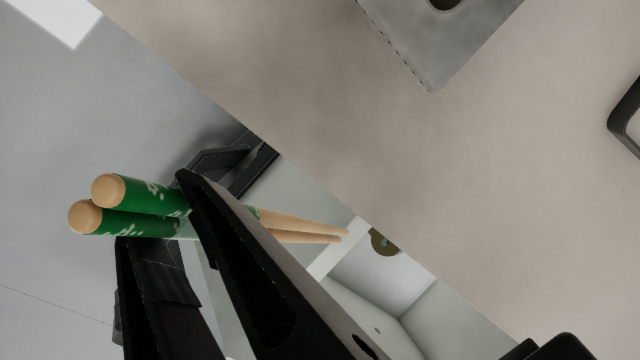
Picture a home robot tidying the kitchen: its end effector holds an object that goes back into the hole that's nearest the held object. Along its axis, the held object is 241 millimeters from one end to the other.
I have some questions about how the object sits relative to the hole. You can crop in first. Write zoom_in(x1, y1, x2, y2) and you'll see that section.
zoom_in(300, 170, 410, 280)
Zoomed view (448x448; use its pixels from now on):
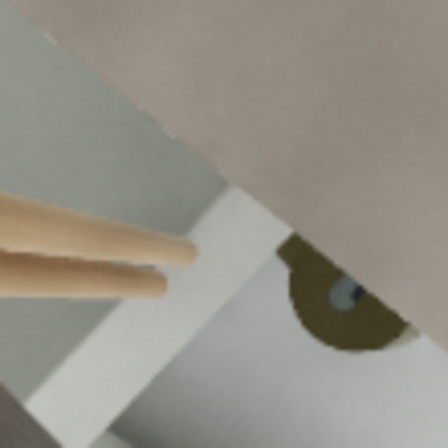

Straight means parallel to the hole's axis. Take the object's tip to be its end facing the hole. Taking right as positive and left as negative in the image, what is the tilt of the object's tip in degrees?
-4°

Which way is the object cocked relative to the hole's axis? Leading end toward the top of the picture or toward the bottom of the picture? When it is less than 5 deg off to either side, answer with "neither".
neither

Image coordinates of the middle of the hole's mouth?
(353, 285)

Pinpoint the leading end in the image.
(170, 269)

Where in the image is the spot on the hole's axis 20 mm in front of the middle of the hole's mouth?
(337, 284)

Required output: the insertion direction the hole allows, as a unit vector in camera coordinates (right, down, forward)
[0.31, 0.13, 0.94]

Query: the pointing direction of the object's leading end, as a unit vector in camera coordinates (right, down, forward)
[0.25, 0.14, 0.96]

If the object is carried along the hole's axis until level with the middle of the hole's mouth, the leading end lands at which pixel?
(318, 278)

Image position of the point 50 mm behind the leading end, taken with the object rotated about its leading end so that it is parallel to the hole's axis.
(78, 263)

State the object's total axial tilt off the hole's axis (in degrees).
4 deg
